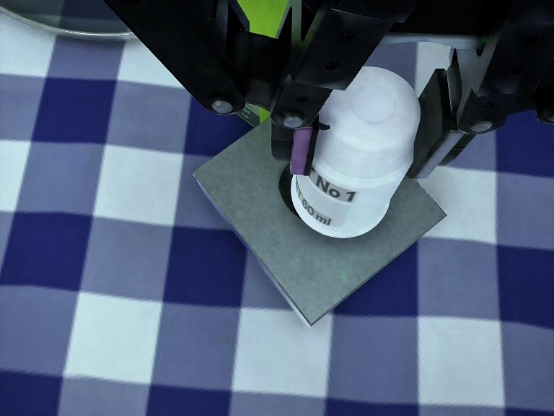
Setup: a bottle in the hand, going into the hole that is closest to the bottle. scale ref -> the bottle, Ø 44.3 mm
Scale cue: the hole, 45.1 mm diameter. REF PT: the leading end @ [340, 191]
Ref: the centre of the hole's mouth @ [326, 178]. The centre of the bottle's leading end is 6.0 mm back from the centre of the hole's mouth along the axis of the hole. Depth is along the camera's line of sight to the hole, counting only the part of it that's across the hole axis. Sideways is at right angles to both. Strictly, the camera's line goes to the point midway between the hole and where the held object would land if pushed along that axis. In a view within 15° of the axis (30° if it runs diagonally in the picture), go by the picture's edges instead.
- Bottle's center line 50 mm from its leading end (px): [361, 135]
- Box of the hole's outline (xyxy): [278, 133, 374, 226]
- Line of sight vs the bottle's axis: 24.2°
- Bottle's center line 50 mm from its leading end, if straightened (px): [357, 149]
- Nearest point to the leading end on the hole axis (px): [327, 174]
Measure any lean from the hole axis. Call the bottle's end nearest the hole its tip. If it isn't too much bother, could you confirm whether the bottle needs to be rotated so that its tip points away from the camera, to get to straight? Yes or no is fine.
Yes
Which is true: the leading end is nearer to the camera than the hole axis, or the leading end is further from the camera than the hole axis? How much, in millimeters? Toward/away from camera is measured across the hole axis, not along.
Nearer, 5.2 mm
